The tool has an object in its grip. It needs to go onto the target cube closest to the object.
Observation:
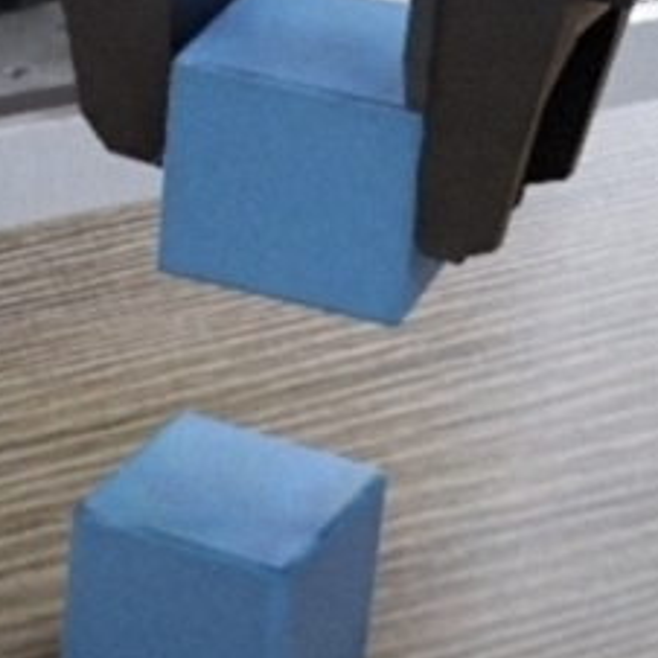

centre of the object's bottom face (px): (317, 250)
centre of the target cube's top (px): (233, 488)
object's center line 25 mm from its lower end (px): (338, 53)
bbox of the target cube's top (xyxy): [67, 404, 392, 578]
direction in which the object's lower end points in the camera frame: [-0.11, 0.88, 0.47]
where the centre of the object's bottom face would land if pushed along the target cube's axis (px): (289, 504)
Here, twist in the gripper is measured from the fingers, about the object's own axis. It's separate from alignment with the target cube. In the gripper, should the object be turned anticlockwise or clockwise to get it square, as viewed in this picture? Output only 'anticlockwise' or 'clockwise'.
clockwise
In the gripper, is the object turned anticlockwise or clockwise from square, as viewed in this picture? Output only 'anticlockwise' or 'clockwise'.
anticlockwise
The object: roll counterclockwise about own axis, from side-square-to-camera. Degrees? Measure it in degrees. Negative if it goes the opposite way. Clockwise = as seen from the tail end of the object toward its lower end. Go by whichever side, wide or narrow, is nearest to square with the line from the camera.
-16
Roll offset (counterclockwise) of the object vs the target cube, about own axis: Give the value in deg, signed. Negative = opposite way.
5
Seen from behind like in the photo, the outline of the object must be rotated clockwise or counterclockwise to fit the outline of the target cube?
clockwise
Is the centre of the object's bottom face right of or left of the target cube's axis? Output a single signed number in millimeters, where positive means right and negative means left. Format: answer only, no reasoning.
7
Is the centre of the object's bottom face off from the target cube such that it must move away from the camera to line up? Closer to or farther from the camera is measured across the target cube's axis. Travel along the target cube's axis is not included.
yes
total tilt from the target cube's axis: 1°
